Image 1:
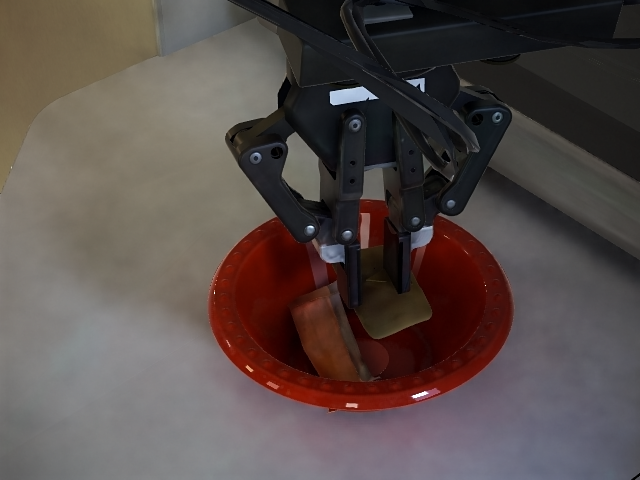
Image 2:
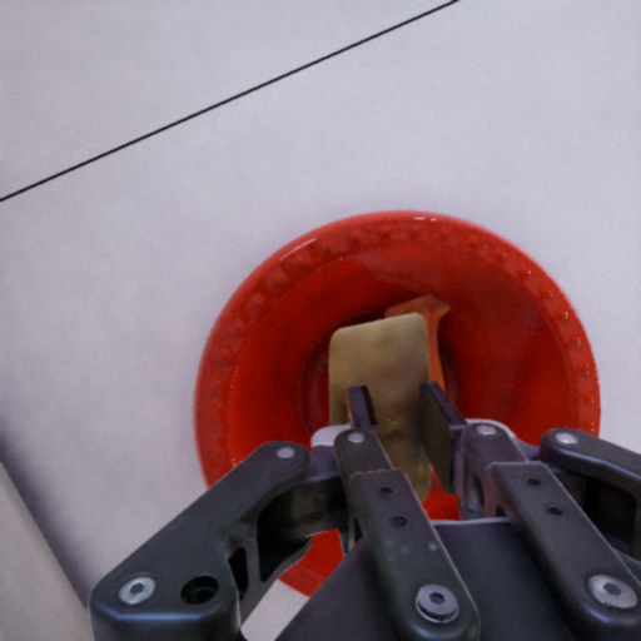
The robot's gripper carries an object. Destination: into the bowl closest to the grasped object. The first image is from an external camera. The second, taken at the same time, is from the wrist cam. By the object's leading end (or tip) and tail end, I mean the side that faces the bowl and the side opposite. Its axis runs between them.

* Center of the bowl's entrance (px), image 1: (360, 291)
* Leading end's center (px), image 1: (381, 291)
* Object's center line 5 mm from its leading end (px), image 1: (381, 283)
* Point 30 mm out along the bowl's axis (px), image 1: (361, 244)
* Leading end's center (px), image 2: (379, 410)
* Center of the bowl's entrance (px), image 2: (405, 419)
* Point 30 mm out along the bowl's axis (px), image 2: (430, 447)
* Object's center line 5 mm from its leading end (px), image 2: (382, 414)
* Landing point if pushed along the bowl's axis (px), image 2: (378, 409)
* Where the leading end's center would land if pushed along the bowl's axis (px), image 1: (381, 292)

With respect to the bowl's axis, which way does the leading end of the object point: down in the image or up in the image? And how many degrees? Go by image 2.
Up, 1.2°

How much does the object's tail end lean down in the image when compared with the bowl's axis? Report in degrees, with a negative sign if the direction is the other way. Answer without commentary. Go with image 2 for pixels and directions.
+1.2
